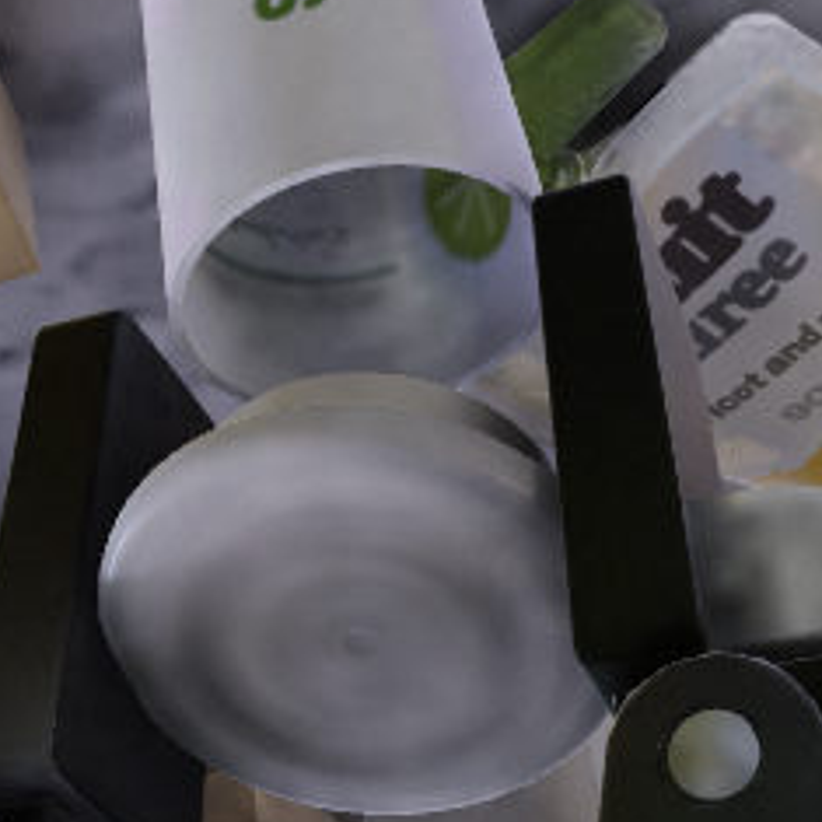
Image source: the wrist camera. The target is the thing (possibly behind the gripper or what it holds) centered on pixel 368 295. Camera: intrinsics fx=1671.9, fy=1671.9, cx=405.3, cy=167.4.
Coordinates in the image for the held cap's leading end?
(377, 526)

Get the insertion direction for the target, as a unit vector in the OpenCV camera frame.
[-0.17, -0.70, 0.69]

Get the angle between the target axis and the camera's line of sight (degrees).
50°

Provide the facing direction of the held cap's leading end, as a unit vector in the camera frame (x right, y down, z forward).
[0.09, -0.51, 0.85]

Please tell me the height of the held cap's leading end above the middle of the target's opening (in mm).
16.4 mm

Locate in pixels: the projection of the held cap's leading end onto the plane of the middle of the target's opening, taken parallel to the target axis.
(343, 346)

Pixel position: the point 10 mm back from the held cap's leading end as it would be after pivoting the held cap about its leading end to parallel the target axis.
(401, 654)

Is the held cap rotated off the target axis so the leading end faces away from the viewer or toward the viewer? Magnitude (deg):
away, 16°

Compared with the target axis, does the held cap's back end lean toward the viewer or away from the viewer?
toward

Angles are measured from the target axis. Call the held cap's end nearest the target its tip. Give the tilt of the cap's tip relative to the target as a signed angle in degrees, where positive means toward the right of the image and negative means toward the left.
+13°

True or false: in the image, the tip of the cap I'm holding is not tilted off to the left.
True

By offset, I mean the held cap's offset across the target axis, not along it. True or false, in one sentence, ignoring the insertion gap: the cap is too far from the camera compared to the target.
True, it is too far from the camera.

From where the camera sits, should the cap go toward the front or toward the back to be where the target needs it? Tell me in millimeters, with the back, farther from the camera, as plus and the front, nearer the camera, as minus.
-5.4 mm
